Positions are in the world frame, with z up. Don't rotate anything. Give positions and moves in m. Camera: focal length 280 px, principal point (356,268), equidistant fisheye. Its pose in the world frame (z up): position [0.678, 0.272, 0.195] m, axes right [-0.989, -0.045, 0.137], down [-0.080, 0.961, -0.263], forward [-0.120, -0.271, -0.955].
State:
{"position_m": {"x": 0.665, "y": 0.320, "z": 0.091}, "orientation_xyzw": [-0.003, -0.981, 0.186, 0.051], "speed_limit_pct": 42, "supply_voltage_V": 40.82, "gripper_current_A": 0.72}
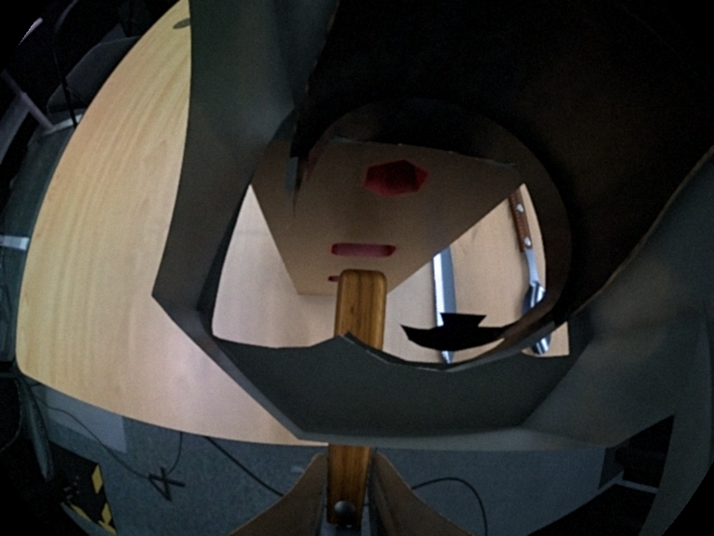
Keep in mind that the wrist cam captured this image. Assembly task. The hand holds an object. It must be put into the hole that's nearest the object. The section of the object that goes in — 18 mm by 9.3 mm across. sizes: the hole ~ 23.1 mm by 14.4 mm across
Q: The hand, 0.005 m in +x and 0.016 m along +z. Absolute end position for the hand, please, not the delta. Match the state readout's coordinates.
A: {"x": 0.670, "y": 0.320, "z": 0.107}
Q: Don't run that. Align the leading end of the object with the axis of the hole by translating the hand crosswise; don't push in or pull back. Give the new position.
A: {"x": 0.666, "y": 0.320, "z": 0.096}
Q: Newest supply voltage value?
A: 40.82 V
